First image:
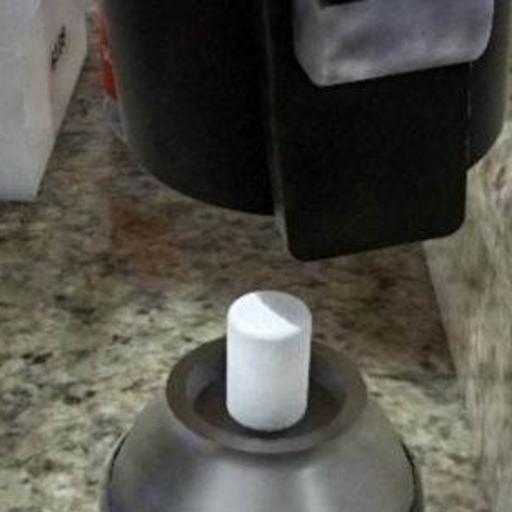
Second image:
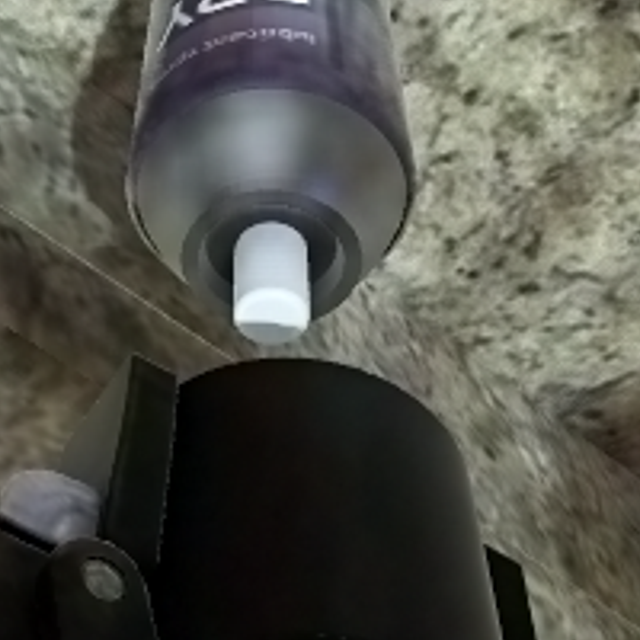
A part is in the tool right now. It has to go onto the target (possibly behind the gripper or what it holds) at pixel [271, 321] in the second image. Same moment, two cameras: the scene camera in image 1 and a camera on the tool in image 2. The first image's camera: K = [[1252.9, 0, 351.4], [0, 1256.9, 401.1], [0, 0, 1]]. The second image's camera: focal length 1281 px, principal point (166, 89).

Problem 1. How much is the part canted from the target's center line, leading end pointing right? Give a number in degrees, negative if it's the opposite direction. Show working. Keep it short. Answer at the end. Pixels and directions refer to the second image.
Leading end at (288, 504)
20 mm back along its center line: (291, 614)
If it were straight, that would be at (291, 631)
The difference has a component of 0.1 px left
At about 7.8 px/mm, that's 0.1 / 7.8 = 0.0 mm
Its back end leans asin(0.0 / 20) = 0° that way
Answer: 0
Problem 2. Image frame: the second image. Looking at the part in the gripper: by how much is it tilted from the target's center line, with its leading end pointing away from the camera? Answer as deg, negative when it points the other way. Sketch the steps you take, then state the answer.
If it were straight, the part would be seen about 51° from end-on
It's seen about 42° from end-on
Its back end leans 51 - 42 = 9° closer to the camera, so its leading end points farther from the camera
Answer: +9
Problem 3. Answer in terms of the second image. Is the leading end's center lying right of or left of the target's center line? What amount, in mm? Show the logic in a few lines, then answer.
Leading end at (288, 504), target at (271, 321)
Gap along the axis ≈ 27.0 mm
Pushed straight on, it lands at (286, 365)
Its miss has a component of 14.1 px right
Scale that way ≈ 6.35 px/mm
Offset = 14.1 / 6.35 = 2.2 mm
Answer: 2.2 mm right
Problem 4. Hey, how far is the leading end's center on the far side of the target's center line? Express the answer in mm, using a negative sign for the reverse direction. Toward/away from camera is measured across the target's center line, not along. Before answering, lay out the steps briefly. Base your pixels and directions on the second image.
The second image: leading end at (288, 504), target at (271, 321)
The first image: leading end at (314, 106), target at (269, 309)
Let g be the gap along the axis, d the offset away from the second image's camera, and s the offset to the right in the second image
s ≈ 2.2 mm
In the second image it looks 25.6 mm out along the axis: 0.69 g + 0.72 d - 0.01 s = 25.6
In the first image it looks 5.1 mm across the axis (right is positive): 0.69 d - 0.73 s = 5.1
Solving: g = 27.0 mm, d = 9.7 mm
Answer: +9.7
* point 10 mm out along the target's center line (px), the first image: (272, 247)
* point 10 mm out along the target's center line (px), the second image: (271, 368)
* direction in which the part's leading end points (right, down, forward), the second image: [0.07, -0.42, 0.91]
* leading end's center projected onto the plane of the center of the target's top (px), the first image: (305, 279)
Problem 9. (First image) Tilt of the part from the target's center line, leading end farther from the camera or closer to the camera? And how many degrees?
7° farther
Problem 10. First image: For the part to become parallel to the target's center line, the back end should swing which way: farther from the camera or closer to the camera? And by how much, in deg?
7° farther
